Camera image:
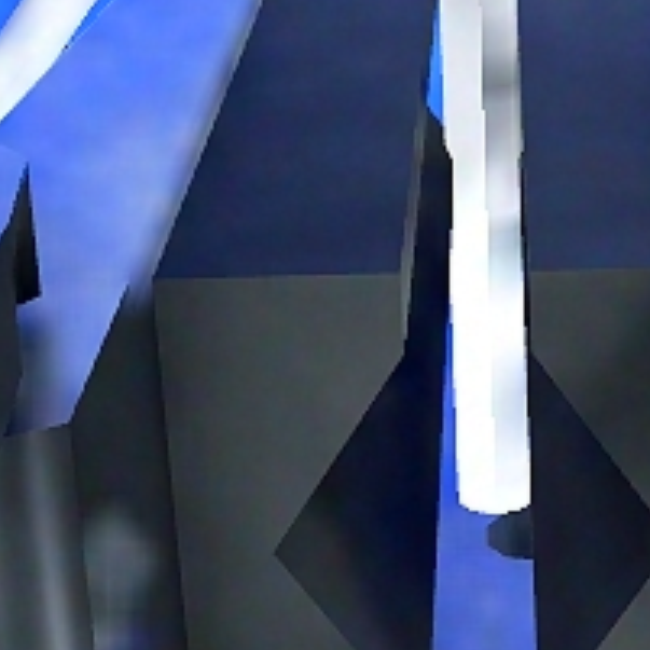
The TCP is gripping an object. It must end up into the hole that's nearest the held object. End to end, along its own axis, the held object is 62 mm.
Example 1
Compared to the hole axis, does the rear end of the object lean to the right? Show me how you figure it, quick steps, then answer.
Leading end at (496, 495)
30 mm back along its center line: (480, 42)
If it were straight, that would be at (444, 50)
The difference has a component of 36.6 px to the right
At about 17.08 px/mm, that's 36.6 / 17.08 = 2.1 mm
Its rear end leans asin(2.1 / 30) = 4° that way, so its leading end points to the left
=> yes

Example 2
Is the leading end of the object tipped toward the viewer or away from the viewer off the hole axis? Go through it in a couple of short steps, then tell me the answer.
If it were straight, the object would be seen about 60° from end-on
It's seen about 62° from end-on
Its rear end leans 62 - 60 = 2° away from the viewer, so its leading end points toward the viewer
=> toward

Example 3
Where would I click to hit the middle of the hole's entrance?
(540, 530)

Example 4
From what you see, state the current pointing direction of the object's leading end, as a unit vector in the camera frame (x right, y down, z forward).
[0.02, 0.93, 0.37]

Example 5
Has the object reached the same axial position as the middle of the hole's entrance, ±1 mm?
no

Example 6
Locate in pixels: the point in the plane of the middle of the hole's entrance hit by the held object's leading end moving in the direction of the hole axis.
(501, 537)

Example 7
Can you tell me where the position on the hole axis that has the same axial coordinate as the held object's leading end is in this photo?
(535, 488)

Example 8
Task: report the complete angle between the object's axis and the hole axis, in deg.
4

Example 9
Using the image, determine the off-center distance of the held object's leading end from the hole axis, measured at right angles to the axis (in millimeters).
2.6
